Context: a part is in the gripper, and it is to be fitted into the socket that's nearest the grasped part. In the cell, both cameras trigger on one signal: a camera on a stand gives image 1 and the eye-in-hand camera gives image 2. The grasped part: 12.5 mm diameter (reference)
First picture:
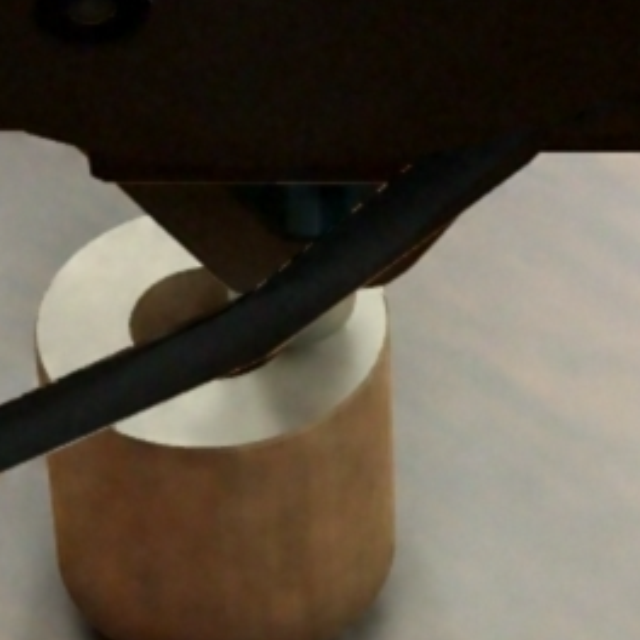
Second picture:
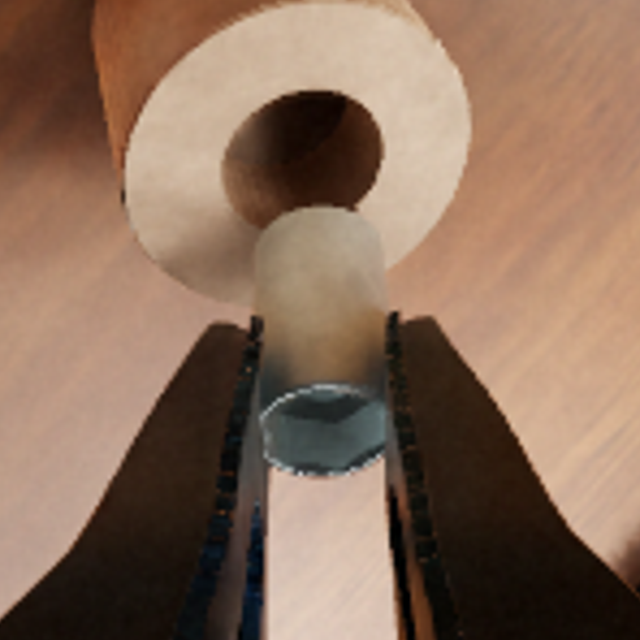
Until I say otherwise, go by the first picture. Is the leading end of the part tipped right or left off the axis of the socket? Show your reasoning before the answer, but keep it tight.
Leading end at (291, 294)
10 mm back along its center line: (300, 237)
If it were straight, that would be at (287, 218)
The difference has a component of 11.0 px right
At about 10.52 px/mm, that's 11.0 / 10.52 = 1.0 mm
Its rear end leans asin(1.0 / 10) = 6° that way, so its leading end points left
So: left

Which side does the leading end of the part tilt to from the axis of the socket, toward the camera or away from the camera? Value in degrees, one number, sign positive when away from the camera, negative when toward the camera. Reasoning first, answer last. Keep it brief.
Leading end at (291, 294)
10 mm back along its center line: (300, 237)
If it were straight, that would be at (287, 218)
The difference has a component of 16.7 px toward the camera
At about 7.15 px/mm, that's 16.7 / 7.15 = 2.3 mm
Its rear end leans asin(2.3 / 10) = 13° that way, so its leading end points away from the camera
So: 13
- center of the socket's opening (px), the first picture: (211, 322)
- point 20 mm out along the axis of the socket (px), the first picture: (200, 169)
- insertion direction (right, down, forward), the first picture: [0.03, 0.69, 0.72]
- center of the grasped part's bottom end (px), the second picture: (318, 250)
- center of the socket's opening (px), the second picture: (304, 163)
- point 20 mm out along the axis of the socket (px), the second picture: (364, 296)
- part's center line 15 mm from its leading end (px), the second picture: (324, 378)
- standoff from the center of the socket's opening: 3.3 mm
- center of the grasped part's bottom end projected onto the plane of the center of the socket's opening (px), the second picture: (310, 230)
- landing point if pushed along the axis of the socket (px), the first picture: (292, 319)
